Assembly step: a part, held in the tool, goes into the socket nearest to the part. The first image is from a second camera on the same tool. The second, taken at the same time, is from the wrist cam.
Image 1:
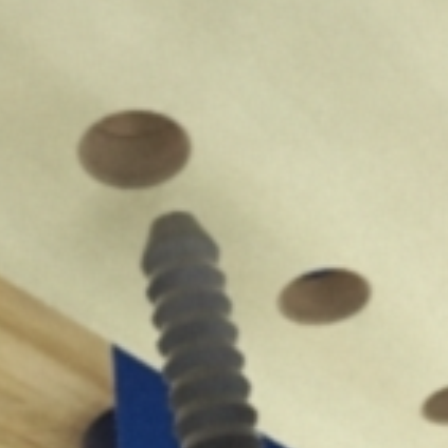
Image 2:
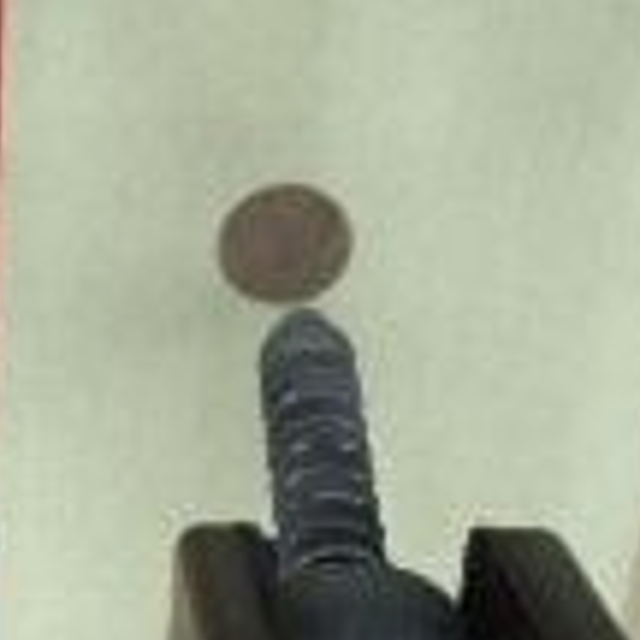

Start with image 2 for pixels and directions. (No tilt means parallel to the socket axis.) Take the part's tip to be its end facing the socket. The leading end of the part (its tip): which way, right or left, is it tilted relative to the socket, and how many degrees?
Right, 2.2°

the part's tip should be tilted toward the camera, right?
no

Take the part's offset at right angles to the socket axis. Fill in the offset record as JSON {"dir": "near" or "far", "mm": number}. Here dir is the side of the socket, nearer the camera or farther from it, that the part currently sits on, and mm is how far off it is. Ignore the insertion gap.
{"dir": "far", "mm": 4}

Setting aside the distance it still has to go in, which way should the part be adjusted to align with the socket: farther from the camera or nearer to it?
Nearer

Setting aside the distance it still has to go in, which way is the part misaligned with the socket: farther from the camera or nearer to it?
Farther
